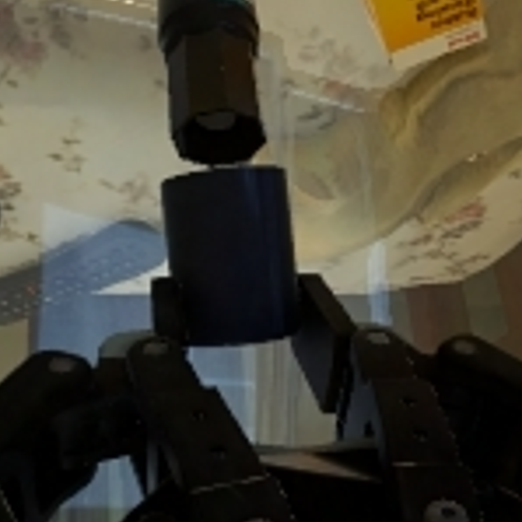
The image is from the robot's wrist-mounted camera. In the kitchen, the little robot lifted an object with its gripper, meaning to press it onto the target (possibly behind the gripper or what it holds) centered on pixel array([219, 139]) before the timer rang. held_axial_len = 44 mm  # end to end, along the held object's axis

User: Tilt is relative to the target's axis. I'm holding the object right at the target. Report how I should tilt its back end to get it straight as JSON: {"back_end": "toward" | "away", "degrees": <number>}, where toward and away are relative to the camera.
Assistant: {"back_end": "toward", "degrees": 26}
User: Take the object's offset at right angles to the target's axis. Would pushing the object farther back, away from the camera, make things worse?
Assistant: No
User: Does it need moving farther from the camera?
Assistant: Yes.
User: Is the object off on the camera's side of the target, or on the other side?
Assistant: the camera's side
